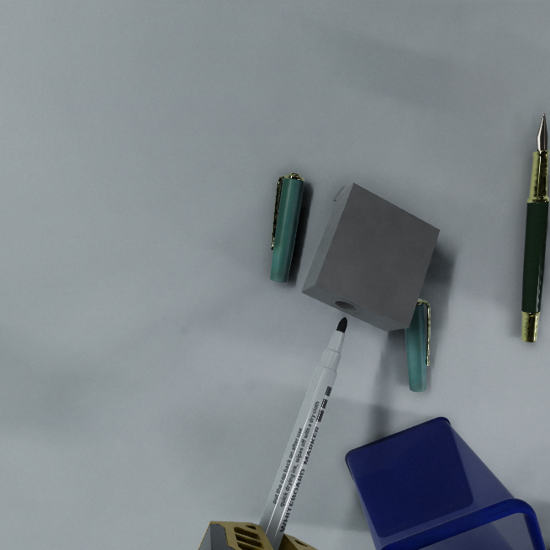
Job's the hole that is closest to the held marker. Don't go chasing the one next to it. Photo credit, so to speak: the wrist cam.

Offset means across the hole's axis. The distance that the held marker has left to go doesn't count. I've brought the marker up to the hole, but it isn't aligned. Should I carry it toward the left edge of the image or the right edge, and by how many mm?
The left edge, 1.7 mm

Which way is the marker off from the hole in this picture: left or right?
right
